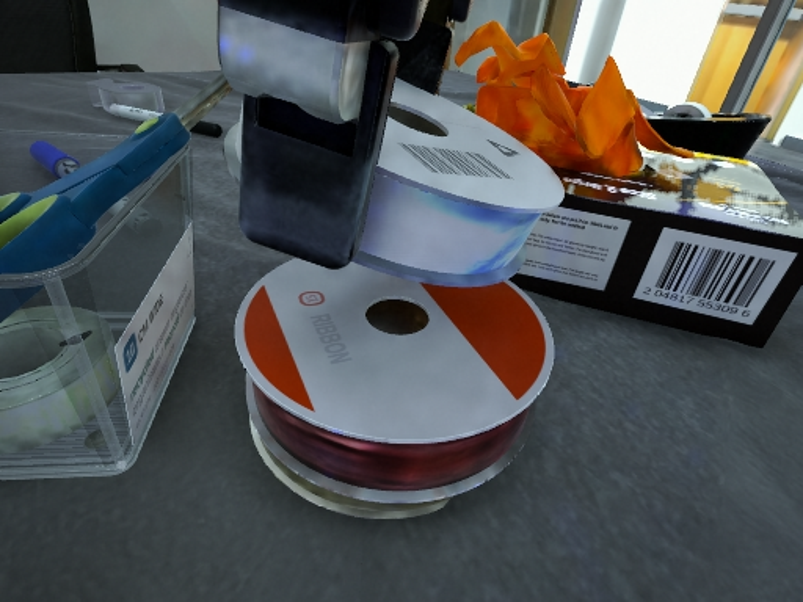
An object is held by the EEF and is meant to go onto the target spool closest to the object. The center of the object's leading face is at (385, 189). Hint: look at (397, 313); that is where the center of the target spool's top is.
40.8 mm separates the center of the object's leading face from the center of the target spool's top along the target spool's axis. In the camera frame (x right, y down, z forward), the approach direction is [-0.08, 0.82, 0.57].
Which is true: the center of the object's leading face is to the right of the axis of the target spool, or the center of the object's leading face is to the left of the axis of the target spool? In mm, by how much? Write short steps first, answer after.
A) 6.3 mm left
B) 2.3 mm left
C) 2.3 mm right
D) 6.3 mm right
Leading end at (385, 189), target spool at (397, 313)
Gap along the axis ≈ 40.8 mm
Pushed straight on, it lands at (377, 311)
Its miss has a component of 19.9 px left
Scale that way ≈ 3.14 px/mm
Offset = 19.9 / 3.14 = 6.3 mm
Answer: A

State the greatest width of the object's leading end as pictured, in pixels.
321

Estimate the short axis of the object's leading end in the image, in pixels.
125

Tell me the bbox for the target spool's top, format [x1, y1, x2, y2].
[235, 241, 553, 439]

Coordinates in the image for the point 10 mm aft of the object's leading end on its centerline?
(399, 154)

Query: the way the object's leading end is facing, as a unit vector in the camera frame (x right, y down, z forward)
[-0.36, 0.75, 0.55]
